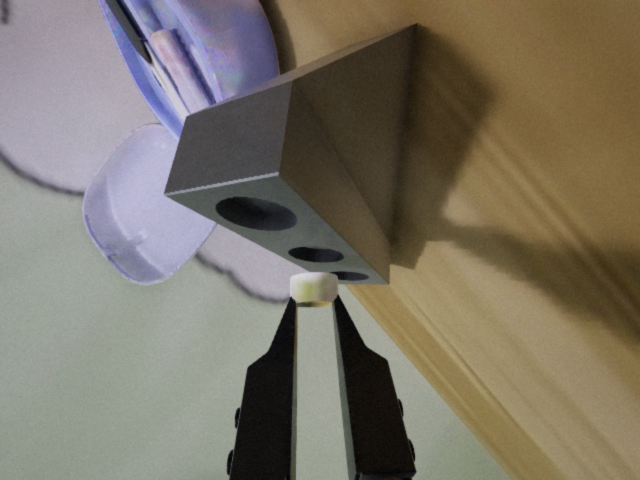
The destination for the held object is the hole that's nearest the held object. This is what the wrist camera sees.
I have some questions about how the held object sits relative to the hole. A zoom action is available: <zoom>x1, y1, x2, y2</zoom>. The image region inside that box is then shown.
<zoom>250, 220, 370, 340</zoom>
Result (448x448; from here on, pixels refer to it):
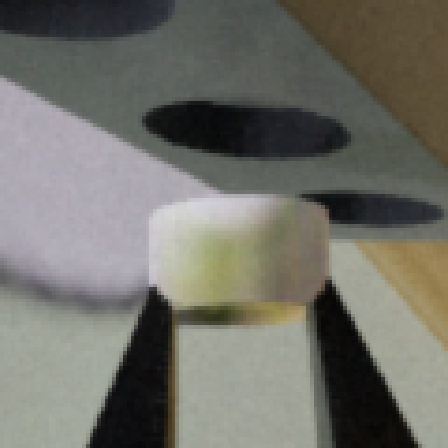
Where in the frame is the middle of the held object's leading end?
[238, 216]
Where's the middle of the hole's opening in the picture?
[246, 132]
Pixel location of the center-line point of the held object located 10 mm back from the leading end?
[242, 307]
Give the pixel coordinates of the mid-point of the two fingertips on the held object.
[240, 277]
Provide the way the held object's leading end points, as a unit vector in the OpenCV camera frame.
[-0.04, -0.94, 0.35]
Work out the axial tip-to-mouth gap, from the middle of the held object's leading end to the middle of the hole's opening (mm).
10 mm
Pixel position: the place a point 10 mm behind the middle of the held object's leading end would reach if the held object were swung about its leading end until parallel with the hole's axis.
[230, 307]
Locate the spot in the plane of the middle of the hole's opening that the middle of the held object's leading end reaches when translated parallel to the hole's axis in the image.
[246, 132]
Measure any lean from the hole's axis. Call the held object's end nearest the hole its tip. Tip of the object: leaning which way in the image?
Left
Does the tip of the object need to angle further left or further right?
Further right
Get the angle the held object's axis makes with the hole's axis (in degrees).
7°
